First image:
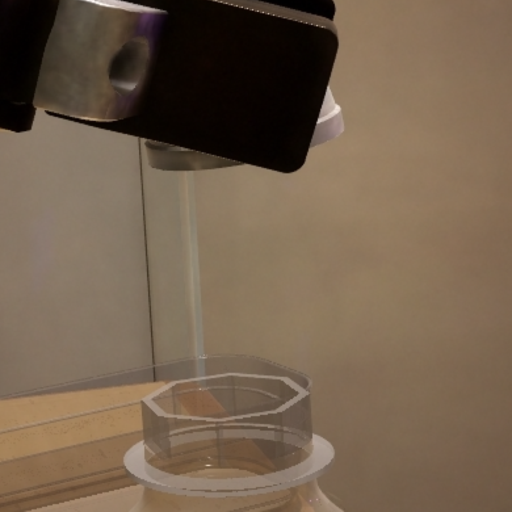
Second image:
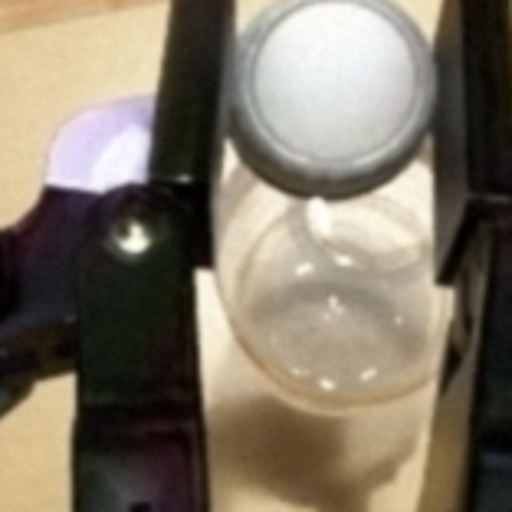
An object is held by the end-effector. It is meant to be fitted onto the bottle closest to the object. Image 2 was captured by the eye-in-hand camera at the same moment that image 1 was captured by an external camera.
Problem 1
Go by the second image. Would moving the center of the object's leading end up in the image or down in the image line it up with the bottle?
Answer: down
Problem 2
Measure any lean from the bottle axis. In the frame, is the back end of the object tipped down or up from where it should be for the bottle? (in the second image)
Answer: down
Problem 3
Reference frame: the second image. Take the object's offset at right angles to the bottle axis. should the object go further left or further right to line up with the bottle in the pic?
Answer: further right
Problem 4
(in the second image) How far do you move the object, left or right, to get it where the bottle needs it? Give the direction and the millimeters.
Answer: 10 mm right
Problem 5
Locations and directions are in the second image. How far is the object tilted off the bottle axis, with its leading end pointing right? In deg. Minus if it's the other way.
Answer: -1
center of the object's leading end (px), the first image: (246, 146)
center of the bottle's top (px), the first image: (224, 395)
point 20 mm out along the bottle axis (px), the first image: (217, 264)
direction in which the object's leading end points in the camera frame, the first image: [0.22, 0.95, 0.21]
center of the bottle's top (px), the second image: (381, 190)
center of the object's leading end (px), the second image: (329, 94)
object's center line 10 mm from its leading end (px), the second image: (333, 82)
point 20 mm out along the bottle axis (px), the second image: (392, 161)
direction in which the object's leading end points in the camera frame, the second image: [-0.07, 0.21, 0.97]
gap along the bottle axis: 36 mm
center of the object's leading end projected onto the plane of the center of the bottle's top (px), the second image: (321, 158)
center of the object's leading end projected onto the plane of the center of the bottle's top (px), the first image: (258, 375)
